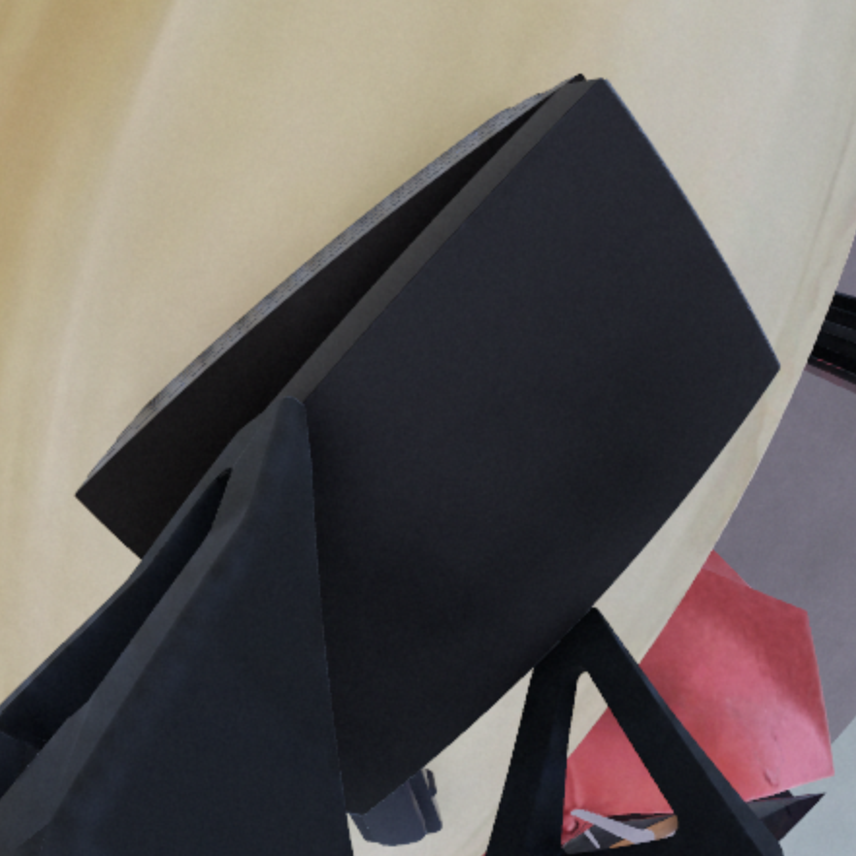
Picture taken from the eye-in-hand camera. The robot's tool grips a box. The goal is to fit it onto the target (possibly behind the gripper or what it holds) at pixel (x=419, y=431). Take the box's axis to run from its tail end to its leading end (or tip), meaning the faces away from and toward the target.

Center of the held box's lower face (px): x=433, y=521
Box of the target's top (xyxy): [70, 69, 748, 688]
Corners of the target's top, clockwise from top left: x=70, y=495, x=582, y=69, x=748, y=351, x=303, y=688
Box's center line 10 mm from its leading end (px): x=451, y=546
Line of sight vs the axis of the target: 24.3°
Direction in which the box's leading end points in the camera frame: [-0.38, -0.25, 0.89]
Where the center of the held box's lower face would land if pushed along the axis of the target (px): x=419, y=473
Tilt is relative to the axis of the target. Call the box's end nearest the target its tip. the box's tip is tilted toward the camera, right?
yes
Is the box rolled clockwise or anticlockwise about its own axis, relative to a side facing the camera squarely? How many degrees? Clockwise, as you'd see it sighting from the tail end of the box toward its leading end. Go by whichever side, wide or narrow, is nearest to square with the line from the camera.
17.4° anticlockwise
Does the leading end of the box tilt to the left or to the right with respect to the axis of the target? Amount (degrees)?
11.1° left
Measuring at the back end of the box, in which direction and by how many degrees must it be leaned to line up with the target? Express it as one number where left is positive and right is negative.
+11.1°
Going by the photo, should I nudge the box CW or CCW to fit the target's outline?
Nudge it 7.5° CW.
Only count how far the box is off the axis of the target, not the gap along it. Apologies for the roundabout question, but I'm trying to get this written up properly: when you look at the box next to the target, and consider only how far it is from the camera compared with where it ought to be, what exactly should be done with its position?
Move it closer to the camera
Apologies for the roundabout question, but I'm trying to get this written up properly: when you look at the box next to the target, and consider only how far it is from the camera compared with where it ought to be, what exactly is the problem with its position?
It's too far from the camera
